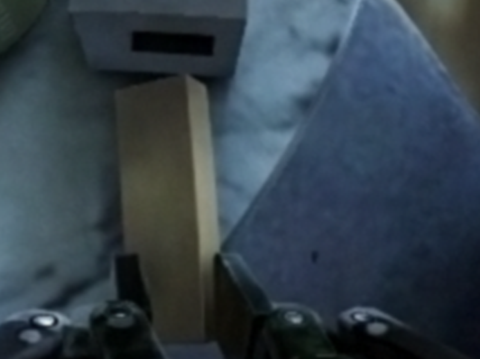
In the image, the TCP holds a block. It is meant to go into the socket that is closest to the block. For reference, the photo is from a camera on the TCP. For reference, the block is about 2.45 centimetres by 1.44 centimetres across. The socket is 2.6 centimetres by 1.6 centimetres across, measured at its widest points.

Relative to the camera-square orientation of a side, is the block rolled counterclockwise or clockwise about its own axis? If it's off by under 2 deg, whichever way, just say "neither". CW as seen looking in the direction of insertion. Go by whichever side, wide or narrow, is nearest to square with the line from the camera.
counterclockwise
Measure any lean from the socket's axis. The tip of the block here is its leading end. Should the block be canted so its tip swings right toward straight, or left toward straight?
Right
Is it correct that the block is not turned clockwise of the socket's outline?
Yes
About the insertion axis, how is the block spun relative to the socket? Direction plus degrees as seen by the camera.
CCW 27°
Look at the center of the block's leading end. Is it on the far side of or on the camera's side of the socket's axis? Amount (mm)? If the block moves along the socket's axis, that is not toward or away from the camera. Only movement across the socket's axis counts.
3 mm to the far side
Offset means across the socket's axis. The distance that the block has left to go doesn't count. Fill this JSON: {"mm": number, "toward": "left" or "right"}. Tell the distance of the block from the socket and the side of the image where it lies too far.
{"mm": 3, "toward": "left"}
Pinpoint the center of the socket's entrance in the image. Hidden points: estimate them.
[171, 43]
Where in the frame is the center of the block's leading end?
[160, 87]
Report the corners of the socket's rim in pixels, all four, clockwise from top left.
[127, 30], [215, 35], [212, 56], [130, 51]
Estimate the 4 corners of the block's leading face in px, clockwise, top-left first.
[113, 90], [186, 72], [206, 85], [137, 101]
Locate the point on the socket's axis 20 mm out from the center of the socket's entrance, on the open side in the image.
[167, 105]
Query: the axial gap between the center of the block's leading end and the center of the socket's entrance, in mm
14
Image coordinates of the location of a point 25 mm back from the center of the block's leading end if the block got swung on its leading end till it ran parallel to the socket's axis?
[154, 168]
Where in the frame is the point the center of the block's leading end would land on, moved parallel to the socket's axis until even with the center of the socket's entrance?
[163, 46]
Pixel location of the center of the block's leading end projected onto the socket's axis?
[169, 85]
